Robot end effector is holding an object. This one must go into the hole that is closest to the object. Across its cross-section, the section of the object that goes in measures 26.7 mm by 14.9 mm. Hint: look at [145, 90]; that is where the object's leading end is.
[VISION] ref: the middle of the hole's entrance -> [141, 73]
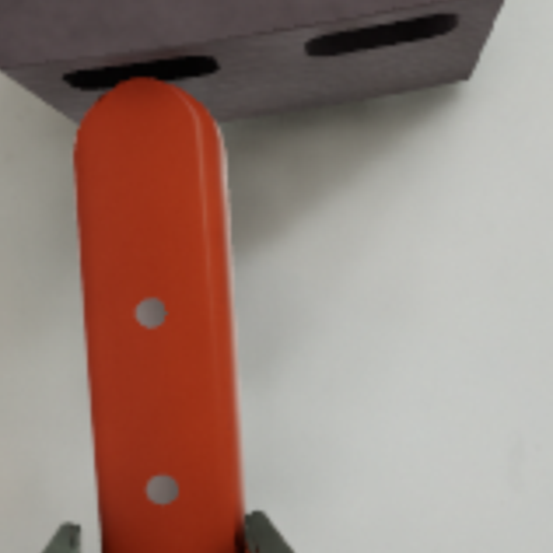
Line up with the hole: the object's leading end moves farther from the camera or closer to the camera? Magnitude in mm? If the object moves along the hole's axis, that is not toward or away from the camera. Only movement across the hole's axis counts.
Unclear from this view: somewhere between 6.0 mm closer and 6.0 mm farther. A closer look or another angle would help.

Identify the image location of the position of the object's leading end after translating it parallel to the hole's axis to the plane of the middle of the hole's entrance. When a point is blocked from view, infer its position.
[143, 71]

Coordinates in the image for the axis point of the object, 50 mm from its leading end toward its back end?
[162, 357]

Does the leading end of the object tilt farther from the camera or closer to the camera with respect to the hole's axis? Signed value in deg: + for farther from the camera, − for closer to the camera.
6

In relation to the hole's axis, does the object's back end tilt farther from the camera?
No

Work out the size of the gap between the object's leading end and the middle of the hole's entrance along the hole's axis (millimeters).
3.7 mm

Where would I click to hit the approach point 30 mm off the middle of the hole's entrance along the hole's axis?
[155, 230]

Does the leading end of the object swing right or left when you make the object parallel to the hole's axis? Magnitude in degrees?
Left, 1°

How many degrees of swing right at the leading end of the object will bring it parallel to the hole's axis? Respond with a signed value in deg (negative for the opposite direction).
-1

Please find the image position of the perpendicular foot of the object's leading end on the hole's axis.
[143, 92]
